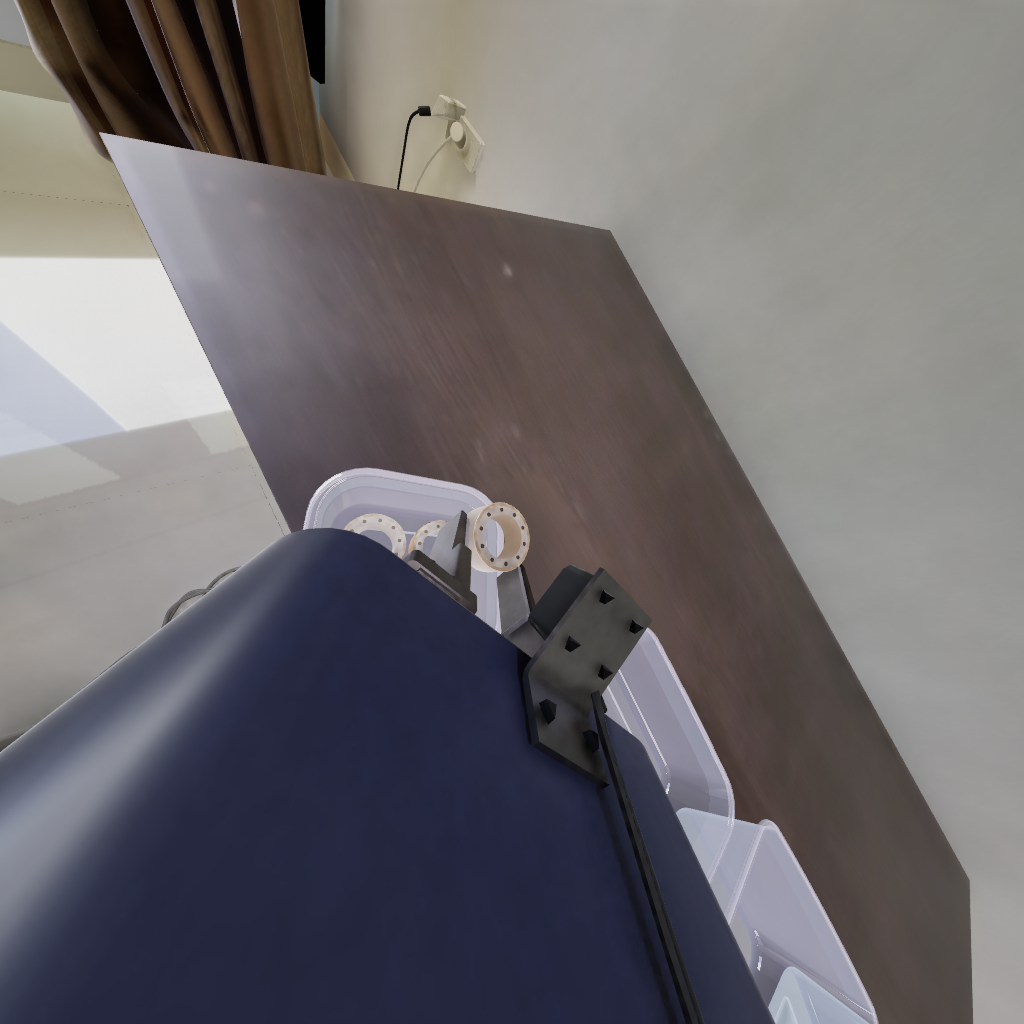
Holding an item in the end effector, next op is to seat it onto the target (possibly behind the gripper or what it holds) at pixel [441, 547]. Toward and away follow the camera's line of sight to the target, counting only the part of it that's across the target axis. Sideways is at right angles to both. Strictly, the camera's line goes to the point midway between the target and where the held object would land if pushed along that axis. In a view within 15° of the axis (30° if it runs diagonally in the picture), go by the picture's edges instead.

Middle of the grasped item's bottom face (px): (487, 539)
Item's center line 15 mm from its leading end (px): (500, 536)
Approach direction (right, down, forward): [-0.46, 0.28, 0.84]
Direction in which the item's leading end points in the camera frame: [-0.61, 0.16, 0.78]
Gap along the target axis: 44.8 mm
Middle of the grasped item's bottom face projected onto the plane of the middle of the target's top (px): (463, 551)
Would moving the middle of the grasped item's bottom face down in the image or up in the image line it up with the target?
Up
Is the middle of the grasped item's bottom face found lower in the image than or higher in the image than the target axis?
Lower
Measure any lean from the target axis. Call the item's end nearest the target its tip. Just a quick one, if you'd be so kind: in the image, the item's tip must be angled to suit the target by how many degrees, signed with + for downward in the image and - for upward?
+10°
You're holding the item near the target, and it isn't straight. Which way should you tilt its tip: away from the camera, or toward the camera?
away
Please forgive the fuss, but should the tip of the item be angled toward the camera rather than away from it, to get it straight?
No
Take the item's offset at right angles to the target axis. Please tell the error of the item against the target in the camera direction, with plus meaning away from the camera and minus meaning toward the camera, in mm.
+13.1 mm
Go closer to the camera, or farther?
Closer.
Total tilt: 12°
